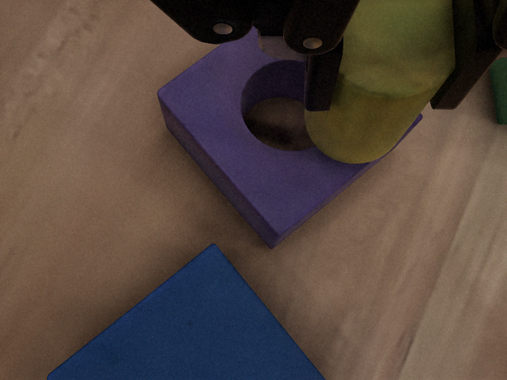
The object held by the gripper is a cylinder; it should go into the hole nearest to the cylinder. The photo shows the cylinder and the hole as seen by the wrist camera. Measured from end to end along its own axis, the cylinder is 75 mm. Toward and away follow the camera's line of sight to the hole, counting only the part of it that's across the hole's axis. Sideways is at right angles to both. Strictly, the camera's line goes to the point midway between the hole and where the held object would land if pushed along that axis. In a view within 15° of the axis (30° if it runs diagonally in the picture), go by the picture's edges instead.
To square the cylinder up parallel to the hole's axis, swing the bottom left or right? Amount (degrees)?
3° left
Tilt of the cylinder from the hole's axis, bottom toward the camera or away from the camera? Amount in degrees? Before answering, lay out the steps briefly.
If it were straight, the cylinder would be seen about 26° from end-on
It's seen about 19° from end-on
Its rear end leans 26 - 19 = 7° toward the camera, so its bottom points away from the camera
Answer: 7° away
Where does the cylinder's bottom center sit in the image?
[354, 115]
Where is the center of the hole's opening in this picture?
[290, 104]
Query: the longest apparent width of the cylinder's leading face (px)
100
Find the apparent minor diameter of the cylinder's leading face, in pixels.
95
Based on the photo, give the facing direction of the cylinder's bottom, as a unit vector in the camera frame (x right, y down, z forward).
[0.05, 0.17, 0.98]
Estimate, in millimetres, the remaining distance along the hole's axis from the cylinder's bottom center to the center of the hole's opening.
5.0 mm
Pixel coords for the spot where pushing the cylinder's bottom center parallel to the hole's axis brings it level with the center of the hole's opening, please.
[351, 120]
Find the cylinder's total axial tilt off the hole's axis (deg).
7
